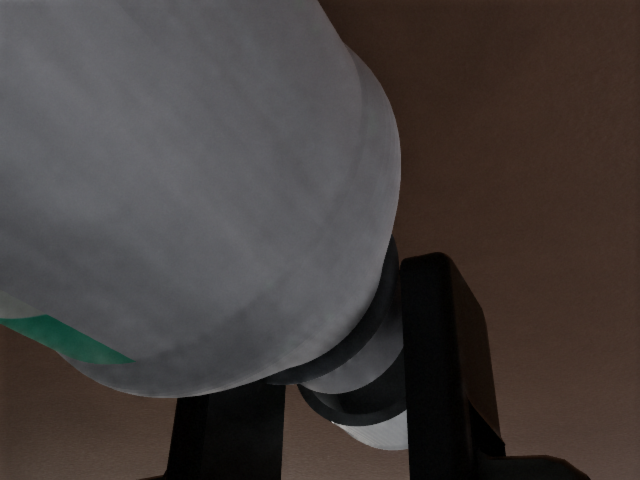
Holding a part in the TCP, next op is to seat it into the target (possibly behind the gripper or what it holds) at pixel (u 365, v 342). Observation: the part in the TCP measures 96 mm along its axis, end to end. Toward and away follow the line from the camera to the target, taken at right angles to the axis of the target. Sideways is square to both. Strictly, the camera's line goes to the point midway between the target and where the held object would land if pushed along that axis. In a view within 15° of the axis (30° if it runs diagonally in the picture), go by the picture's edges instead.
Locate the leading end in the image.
(344, 323)

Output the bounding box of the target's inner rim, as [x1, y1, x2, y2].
[302, 277, 435, 414]

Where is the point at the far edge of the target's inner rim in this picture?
(323, 303)

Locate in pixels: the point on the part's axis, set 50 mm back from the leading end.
(138, 133)

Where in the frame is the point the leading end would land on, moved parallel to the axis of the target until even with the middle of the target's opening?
(372, 349)

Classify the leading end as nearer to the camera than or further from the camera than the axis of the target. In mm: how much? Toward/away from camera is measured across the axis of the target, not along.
Nearer, 2.0 mm

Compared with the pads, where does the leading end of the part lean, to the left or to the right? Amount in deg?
Right, 2.8°

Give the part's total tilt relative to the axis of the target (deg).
0.3°
